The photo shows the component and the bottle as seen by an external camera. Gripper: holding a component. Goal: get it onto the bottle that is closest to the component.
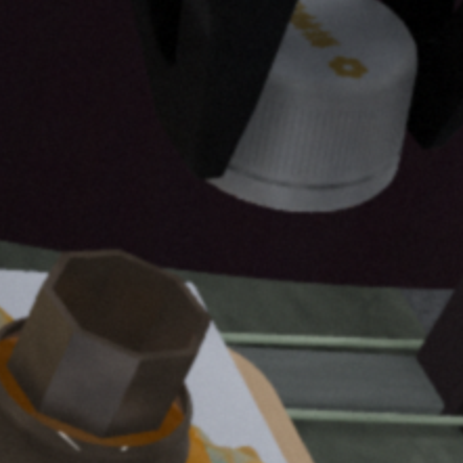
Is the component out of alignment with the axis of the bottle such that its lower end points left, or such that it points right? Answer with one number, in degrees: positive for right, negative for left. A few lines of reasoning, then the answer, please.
Lower end at (287, 143)
10 mm back along its center line: (298, 84)
If it were straight, that would be at (316, 86)
The difference has a component of 17.2 px left
At about 7.53 px/mm, that's 17.2 / 7.53 = 2.3 mm
Its tail end leans asin(2.3 / 10) = 13° that way, so its lower end points right
Answer: 13
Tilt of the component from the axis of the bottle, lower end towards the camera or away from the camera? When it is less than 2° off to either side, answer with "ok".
Away
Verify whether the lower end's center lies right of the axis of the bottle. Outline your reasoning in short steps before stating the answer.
Lower end at (287, 143), bottle at (129, 303)
Gap along the axis ≈ 36.6 mm
Pushed straight on, it lands at (190, 334)
Its miss has a component of 68.6 px right
Scale that way ≈ 6.91 px/mm
Offset = 68.6 / 6.91 = 9.9 mm
Answer: Yes
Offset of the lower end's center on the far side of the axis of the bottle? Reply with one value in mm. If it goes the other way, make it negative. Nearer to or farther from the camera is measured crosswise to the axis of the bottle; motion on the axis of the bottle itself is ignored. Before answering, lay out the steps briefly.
Lower end at (287, 143), bottle at (129, 303)
Gap along the axis ≈ 36.6 mm
Pushed straight on, it lands at (190, 334)
Its miss has a component of 4.1 px towards the camera
Scale that way ≈ 3.87 px/mm
Offset = 4.1 / 3.87 = 1.1 mm
Answer: -1.1
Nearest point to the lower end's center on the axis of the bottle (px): (222, 107)
